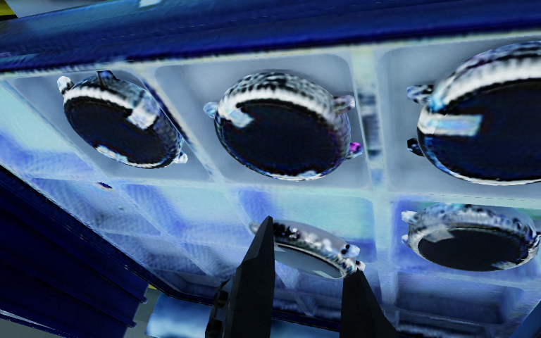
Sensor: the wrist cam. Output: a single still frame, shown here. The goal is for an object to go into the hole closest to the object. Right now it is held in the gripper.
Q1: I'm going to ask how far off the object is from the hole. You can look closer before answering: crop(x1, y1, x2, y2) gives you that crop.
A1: crop(150, 68, 420, 338)
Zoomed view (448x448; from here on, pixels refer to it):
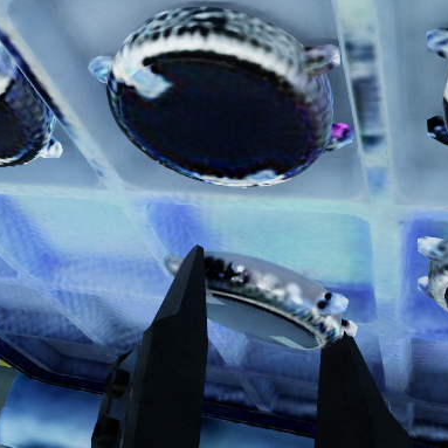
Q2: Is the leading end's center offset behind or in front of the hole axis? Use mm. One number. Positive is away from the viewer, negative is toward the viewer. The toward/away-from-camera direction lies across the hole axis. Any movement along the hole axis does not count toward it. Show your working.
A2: Leading end at (264, 279), hole at (266, 268)
Gap along the axis ≈ 3.7 mm
Pushed straight in, it lands at (266, 267)
Its miss has a component of 1.0 px toward the viewer
Scale that way ≈ 1.56 px/mm
Offset = 1.0 / 1.56 = 0.6 mm
So: -0.6
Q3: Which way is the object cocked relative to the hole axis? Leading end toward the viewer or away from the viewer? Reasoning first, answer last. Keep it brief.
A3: If it were straight, the object would be seen about 66° from end-on
It's seen about 74° from end-on
Its back end leans 74 - 66 = 8° away from the viewer, so its leading end points toward the viewer
So: Toward
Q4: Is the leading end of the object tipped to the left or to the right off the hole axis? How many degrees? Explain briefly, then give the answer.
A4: Leading end at (264, 279)
10 mm back along its center line: (253, 314)
If it were straight, that would be at (257, 313)
The difference has a component of 3.7 px to the left
At about 3.8 px/mm, that's 3.7 / 3.8 = 1.0 mm
Its back end leans asin(1.0 / 10) = 6° that way, so its leading end points to the right
So: 6° right
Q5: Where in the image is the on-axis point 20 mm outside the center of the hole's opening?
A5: (252, 337)
